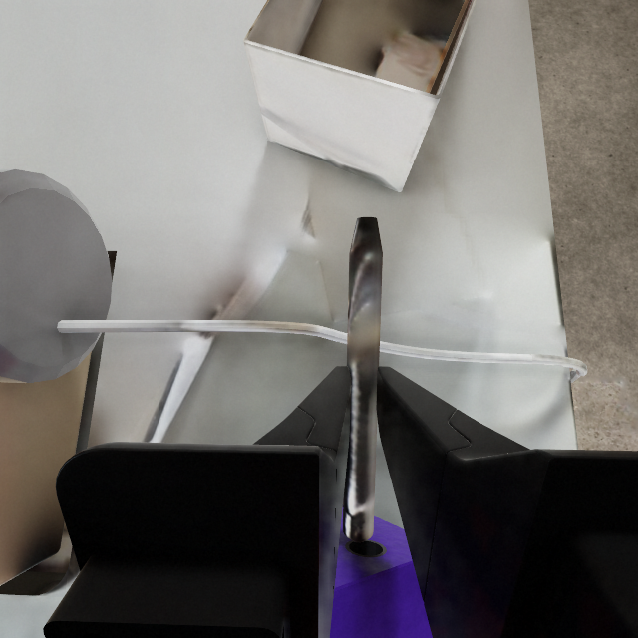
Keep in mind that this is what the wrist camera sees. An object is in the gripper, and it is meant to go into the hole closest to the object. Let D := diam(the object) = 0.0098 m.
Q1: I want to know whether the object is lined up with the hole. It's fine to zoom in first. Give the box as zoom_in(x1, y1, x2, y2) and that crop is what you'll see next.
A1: zoom_in(290, 380, 480, 570)
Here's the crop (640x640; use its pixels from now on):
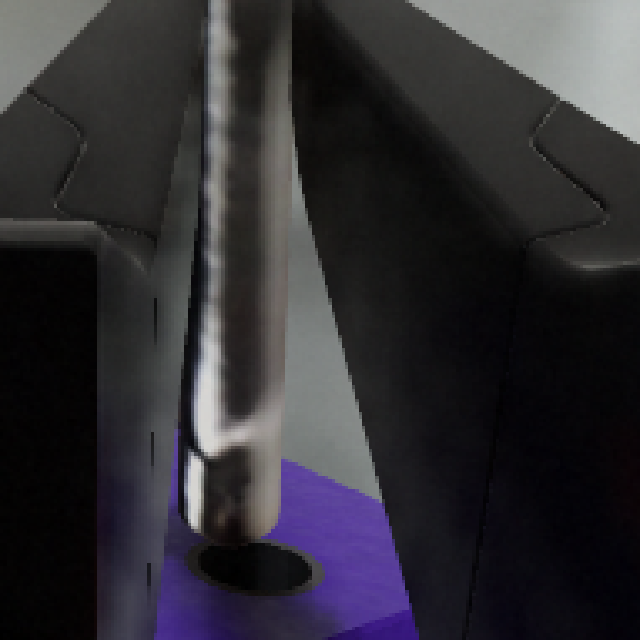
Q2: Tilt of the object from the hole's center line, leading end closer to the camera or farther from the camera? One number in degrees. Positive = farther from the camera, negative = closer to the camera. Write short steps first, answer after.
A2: If it were straight, the object would be seen about 70° from end-on
It's seen about 53° from end-on
Its back end leans 70 - 53 = 17° closer to the camera, so its leading end points farther from the camera
Final answer: 17
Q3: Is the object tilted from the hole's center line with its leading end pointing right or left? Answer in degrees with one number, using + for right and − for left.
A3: -1
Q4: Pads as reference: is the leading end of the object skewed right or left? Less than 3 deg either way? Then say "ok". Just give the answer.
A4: ok
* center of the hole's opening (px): [254, 565]
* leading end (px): [227, 525]
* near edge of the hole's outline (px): [254, 590]
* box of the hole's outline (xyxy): [197, 541, 311, 591]
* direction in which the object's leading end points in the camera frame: [-0.02, 0.99, 0.10]
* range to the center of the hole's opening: 13.6 cm
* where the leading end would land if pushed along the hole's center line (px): [226, 558]
